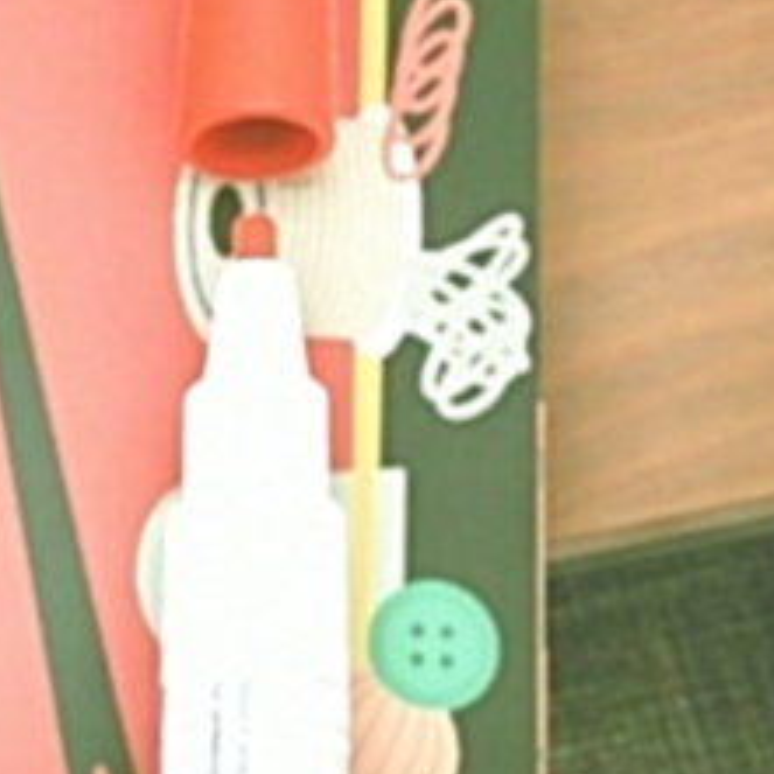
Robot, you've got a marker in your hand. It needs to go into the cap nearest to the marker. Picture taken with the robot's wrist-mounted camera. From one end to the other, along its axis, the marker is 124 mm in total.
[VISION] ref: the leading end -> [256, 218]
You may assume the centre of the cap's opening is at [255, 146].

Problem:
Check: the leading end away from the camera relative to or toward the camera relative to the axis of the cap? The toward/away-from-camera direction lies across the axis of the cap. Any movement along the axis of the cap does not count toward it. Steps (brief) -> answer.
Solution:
Leading end at [256, 218], cap at [255, 146]
Gap along the axis ≈ 9.0 mm
Pushed straight in, it lands at [259, 127]
Its miss has a component of 19.4 px toward the camera
Scale that way ≈ 5.09 px/mm
Offset = 19.4 / 5.09 = 3.8 mm
Final answer: toward
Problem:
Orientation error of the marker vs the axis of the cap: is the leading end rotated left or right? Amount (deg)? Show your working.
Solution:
Leading end at [256, 218]
50 mm back along its center line: [251, 752]
If it were straight, that would be at [239, 757]
The difference has a component of 11.8 px right
At about 11.88 px/mm, that's 11.8 / 11.88 = 1.0 mm
Its tail end leans asin(1.0 / 50) = 1° that way, so its leading end points left
Final answer: left, 1 deg
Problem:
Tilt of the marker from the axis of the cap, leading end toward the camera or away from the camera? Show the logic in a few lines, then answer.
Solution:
If it were straight, the marker would be seen about 65° from end-on
It's seen about 62° from end-on
Its tail end leans 65 - 62 = 3° toward the camera, so its leading end points away from the camera
Final answer: away
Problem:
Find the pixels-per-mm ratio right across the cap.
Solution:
10.7
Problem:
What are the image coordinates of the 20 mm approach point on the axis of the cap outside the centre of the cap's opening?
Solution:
[248, 346]
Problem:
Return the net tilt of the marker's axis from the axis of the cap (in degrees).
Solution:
4 deg
